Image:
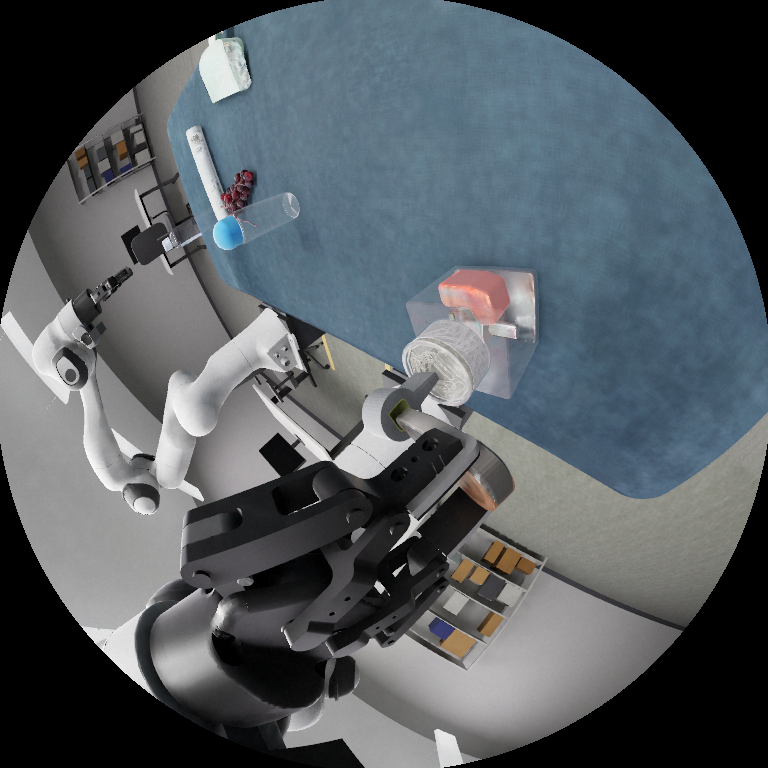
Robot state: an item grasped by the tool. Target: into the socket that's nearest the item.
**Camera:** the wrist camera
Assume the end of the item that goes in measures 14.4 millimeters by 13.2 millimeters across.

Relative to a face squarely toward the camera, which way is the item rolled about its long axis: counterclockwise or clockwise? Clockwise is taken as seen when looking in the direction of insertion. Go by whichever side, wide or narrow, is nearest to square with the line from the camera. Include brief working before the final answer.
Across its leading end, its midline runs from (395, 420) to (410, 408)
Square to the camera, that would run from (397, 422) to (409, 407)
So it's rolled about 18° clockwise
Final answer: clockwise
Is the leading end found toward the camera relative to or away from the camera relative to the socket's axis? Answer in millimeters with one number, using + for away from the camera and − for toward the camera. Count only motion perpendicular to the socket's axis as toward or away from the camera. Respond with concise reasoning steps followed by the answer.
Leading end at (403, 414), socket at (402, 415)
Gap along the axis ≈ 3.4 mm
Pushed straight in, it lands at (399, 414)
Its miss has a component of 2.8 px toward the camera
Scale that way ≈ 1.18 px/mm
Offset = 2.8 / 1.18 = 2.4 mm
Final answer: -2.4
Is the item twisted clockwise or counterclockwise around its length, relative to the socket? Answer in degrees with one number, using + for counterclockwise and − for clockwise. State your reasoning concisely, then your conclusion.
Across its leading end, its midline runs from (395, 420) to (410, 408)
Matched to the socket, that would run from (395, 420) to (410, 408)
So it's rolled about 0°
Final answer: 0
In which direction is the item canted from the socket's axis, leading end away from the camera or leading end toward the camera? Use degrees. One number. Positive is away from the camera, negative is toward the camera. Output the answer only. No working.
5
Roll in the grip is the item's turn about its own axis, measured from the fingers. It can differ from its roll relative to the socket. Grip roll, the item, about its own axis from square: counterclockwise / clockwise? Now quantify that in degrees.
counterclockwise, 2 degrees
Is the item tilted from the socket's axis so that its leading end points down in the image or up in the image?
up
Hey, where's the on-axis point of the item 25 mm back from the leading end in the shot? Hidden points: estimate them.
(424, 431)
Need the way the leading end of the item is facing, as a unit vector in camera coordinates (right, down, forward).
[-0.43, -0.29, 0.86]
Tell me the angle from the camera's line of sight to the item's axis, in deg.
38 degrees
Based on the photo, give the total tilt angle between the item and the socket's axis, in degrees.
19 degrees
